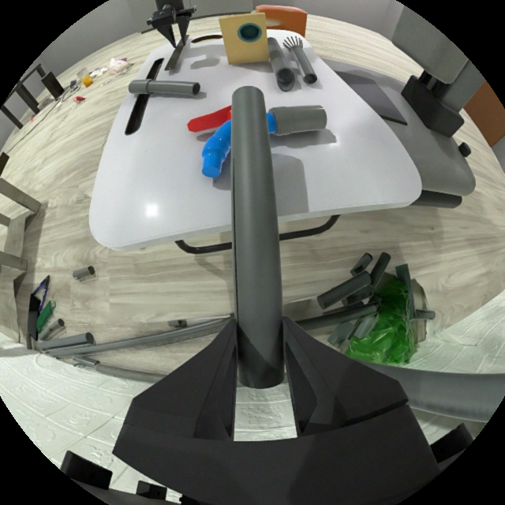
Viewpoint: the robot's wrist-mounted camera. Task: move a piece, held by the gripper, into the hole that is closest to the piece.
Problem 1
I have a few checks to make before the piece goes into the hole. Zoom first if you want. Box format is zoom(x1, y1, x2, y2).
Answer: zoom(160, 0, 360, 200)
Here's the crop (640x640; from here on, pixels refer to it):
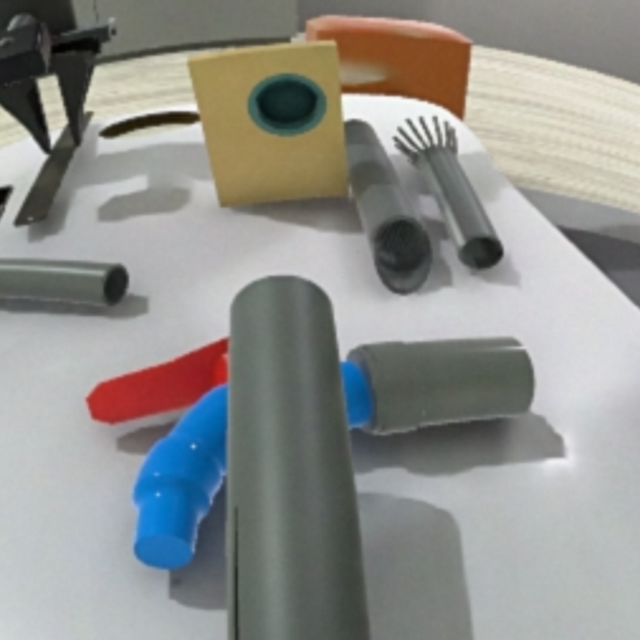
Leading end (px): [281, 313]
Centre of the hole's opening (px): [287, 105]
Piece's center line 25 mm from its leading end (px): [284, 370]
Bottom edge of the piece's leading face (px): [281, 349]
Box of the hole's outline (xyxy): [255, 79, 319, 130]
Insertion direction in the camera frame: [-0.02, -0.97, 0.24]
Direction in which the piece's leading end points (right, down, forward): [-0.04, -0.99, 0.15]
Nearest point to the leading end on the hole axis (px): [298, 283]
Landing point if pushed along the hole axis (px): [278, 120]
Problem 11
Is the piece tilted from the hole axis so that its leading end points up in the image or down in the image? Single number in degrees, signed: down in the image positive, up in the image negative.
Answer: -5
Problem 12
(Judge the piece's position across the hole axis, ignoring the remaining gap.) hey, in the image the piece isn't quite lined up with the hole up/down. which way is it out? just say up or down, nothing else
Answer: down
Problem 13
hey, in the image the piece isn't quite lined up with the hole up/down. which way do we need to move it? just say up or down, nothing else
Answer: up
